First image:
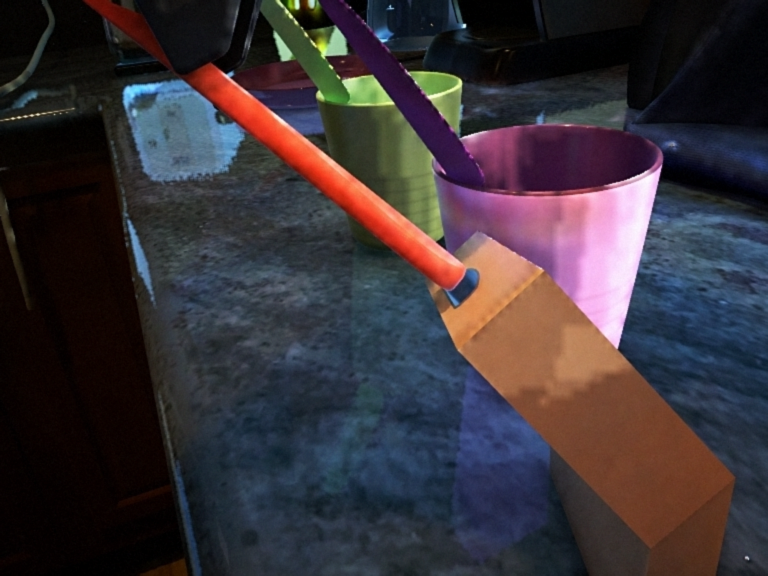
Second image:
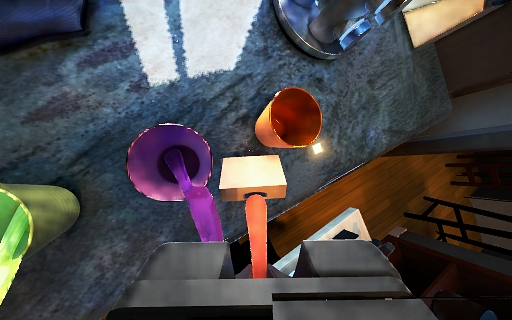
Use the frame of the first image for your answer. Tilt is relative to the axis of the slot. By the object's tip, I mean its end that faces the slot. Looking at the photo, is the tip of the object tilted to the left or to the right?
To the right.

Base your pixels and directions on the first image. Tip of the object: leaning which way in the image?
Right

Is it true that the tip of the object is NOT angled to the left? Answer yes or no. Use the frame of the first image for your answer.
yes
